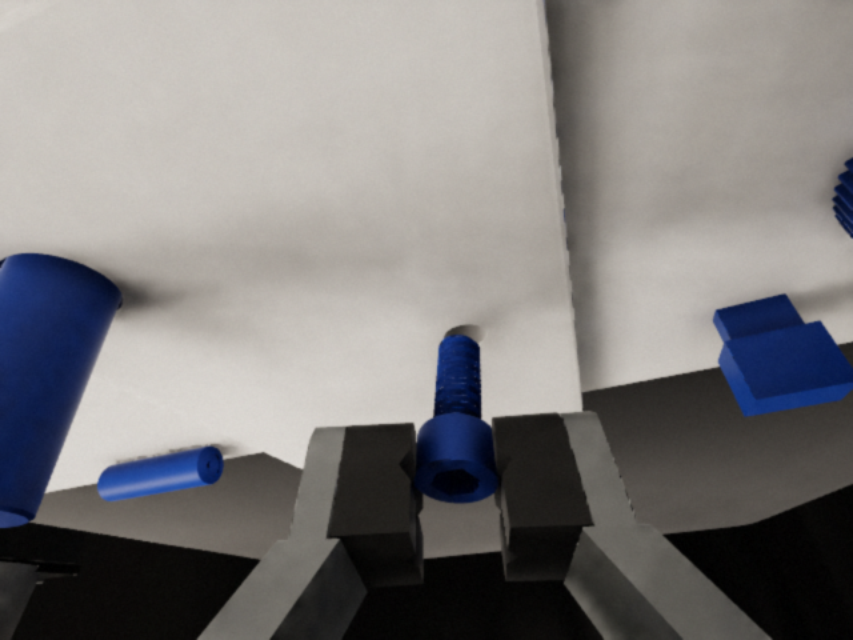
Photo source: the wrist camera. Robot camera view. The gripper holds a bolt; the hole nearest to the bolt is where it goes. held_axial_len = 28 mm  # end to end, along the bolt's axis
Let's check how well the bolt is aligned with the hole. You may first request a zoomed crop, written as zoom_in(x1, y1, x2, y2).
zoom_in(300, 210, 590, 500)
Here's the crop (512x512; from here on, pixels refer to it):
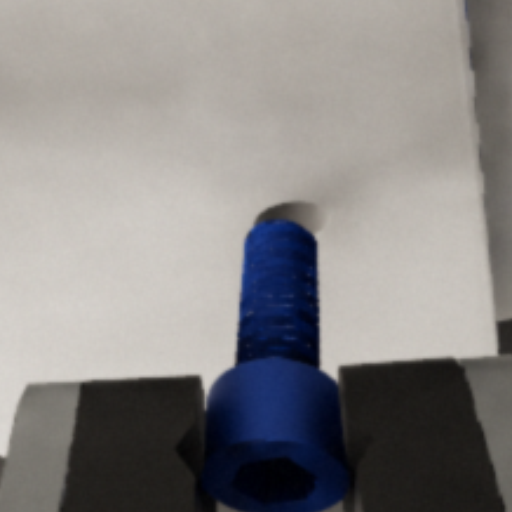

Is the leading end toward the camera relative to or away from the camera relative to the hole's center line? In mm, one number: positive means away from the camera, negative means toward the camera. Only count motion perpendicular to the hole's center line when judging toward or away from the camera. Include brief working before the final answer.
Leading end at [280, 244], hole at [291, 222]
Gap along the axis ≈ 6.8 mm
Pushed straight in, it lands at [274, 193]
Its miss has a component of 31.6 px toward the camera
Scale that way ≈ 4.5 px/mm
Offset = 31.6 / 4.5 = 7.0 mm
So: -7.0

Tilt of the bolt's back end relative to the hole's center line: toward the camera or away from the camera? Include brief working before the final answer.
If it were straight, the bolt would be seen about 60° from end-on
It's seen about 44° from end-on
Its back end leans 60 - 44 = 16° toward the camera, so its leading end points away from the camera
So: Toward

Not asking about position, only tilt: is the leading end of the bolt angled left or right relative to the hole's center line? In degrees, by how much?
Right, 6°
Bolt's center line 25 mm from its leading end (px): [275, 447]
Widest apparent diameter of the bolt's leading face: 74 px
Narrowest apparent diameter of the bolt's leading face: 53 px
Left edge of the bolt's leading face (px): [244, 246]
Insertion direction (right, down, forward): [-0.07, -0.83, 0.56]
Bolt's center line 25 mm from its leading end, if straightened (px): [310, 478]
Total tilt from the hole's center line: 18°
